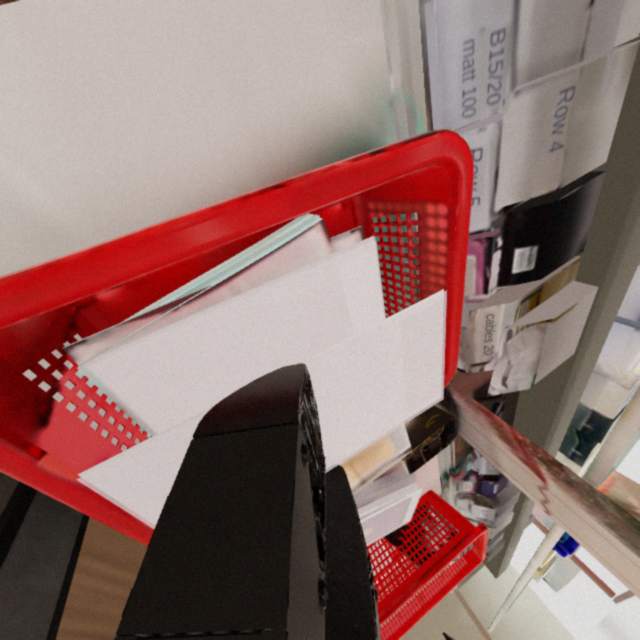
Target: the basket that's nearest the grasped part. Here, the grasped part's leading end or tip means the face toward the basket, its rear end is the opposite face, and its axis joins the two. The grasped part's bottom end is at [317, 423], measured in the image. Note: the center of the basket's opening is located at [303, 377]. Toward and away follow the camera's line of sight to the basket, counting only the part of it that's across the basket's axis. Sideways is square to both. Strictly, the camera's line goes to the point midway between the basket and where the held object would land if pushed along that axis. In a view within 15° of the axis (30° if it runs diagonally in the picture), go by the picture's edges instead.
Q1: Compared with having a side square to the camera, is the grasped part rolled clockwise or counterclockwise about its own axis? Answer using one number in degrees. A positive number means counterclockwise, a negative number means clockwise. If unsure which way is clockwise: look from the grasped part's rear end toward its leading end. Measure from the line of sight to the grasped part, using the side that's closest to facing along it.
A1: -4.1

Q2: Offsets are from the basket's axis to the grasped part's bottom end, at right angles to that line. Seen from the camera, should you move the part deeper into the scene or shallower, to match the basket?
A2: Shallower

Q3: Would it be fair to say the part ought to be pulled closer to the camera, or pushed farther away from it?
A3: pulled

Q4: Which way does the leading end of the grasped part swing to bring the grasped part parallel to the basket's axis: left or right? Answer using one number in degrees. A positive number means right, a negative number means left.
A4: -0.5

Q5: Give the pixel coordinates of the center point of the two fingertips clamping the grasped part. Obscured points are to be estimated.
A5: [317, 403]

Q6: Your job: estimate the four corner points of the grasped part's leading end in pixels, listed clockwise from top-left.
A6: [77, 474], [443, 289], [441, 397], [196, 552]

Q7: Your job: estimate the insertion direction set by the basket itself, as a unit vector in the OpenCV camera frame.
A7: [-0.42, -0.42, 0.80]

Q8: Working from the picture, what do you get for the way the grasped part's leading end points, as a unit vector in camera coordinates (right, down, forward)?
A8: [-0.42, -0.42, 0.81]

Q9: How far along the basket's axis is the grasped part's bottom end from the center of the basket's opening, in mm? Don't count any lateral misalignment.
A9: 18.6 mm

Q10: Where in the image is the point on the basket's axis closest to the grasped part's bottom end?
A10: [316, 399]

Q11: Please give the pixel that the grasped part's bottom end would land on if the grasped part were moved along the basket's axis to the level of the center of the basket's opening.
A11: [304, 400]

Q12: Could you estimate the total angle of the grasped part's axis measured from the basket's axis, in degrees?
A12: 0.6
